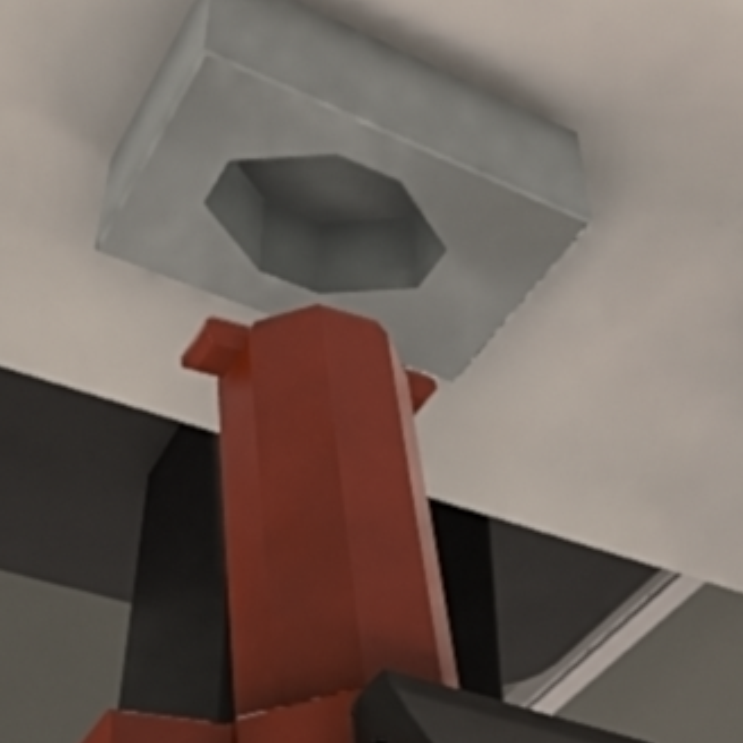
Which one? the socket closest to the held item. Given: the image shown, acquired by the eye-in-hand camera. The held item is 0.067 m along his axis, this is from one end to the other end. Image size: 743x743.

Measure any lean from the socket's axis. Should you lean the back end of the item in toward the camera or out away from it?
toward
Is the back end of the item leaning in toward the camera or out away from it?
away
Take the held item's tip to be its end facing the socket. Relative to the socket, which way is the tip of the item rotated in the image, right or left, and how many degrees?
Left, 6 degrees
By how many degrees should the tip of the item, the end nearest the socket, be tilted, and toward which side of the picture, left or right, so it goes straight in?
6° to the right
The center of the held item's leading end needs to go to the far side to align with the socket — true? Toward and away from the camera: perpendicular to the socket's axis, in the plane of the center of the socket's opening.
yes
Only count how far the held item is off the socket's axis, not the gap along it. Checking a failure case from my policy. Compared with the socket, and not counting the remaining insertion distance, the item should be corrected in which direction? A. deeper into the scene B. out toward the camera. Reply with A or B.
A
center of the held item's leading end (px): (311, 359)
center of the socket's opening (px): (327, 227)
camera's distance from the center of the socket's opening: 19.2 cm
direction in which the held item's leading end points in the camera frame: [-0.14, -0.76, 0.63]
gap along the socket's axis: 30 mm
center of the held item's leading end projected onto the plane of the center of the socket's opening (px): (315, 189)
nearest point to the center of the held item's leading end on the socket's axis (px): (324, 396)
